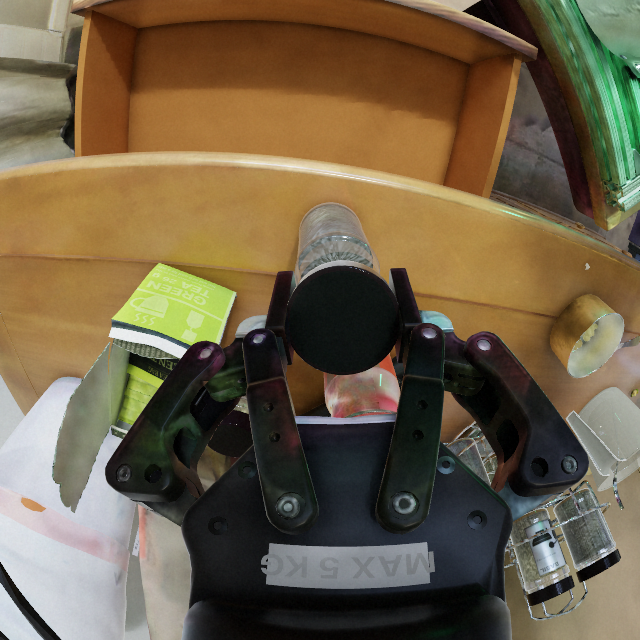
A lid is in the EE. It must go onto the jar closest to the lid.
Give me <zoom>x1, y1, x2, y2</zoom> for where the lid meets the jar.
<zoom>210, 180, 440, 410</zoom>
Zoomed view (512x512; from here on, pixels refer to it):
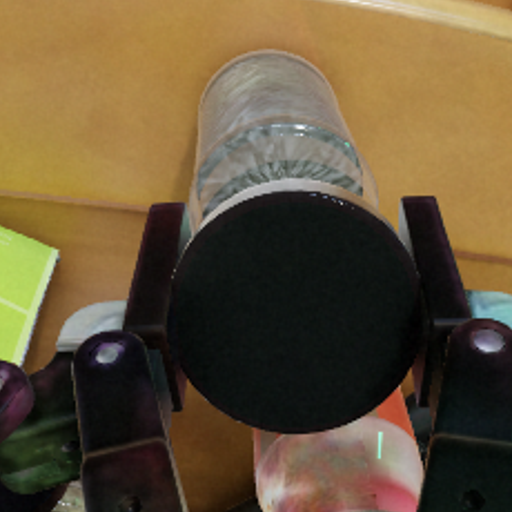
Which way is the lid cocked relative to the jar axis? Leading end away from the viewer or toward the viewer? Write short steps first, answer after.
If it were straight, the lid would be seen about 33° from end-on
It's seen about 18° from end-on
Its rear end leans 33 - 18 = 15° toward the viewer, so its leading end points away from the viewer
So: away
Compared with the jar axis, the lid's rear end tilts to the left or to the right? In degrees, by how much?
3° left
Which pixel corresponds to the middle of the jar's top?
(285,216)
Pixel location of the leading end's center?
(296,297)
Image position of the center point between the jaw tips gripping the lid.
(294,233)
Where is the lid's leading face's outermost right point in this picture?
(414,280)
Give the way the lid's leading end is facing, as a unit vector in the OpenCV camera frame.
[0.07, -0.33, 0.94]
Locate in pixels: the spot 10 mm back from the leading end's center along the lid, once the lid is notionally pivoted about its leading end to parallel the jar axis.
(300,328)
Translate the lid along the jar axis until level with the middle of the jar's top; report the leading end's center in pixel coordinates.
(283,216)
